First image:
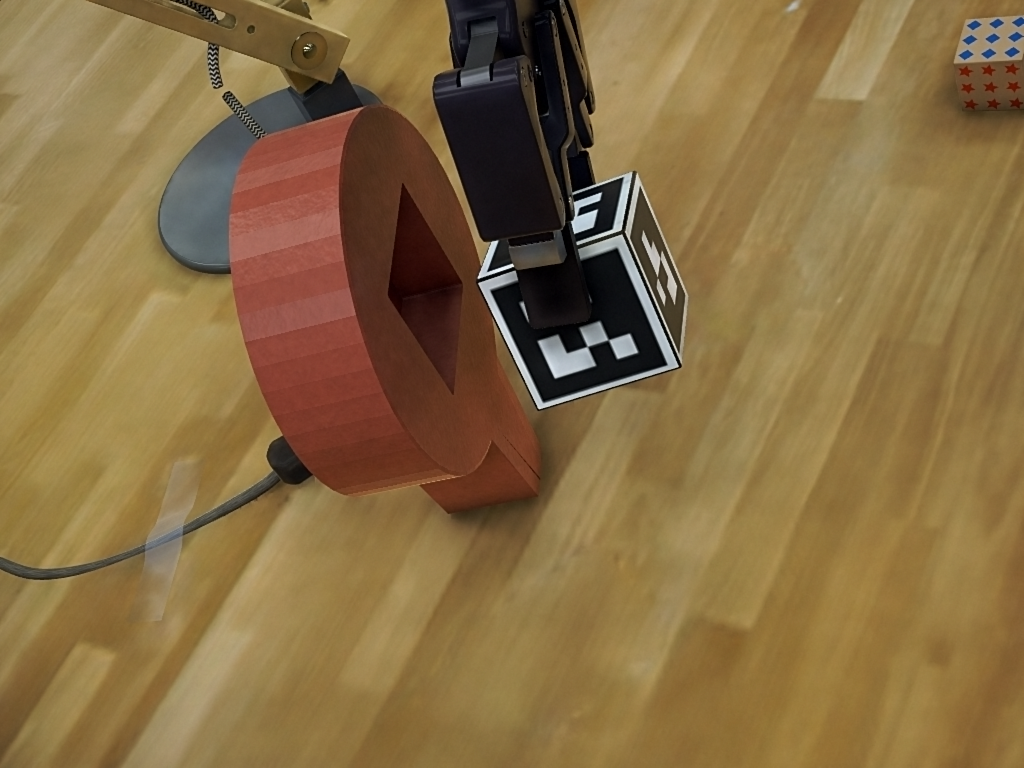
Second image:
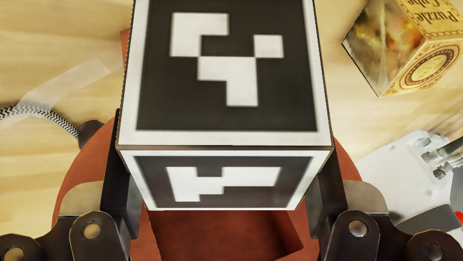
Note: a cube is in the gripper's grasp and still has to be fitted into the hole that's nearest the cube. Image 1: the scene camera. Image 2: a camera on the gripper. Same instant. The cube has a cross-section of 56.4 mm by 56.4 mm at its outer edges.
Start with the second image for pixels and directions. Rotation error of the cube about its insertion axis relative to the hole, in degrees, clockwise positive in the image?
+21
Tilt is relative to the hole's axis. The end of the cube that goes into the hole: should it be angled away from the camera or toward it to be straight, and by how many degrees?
Toward the camera, 5°
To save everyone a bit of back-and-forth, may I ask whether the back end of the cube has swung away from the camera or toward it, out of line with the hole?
Toward
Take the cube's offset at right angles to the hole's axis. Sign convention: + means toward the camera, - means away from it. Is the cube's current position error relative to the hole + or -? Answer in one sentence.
The error is -.
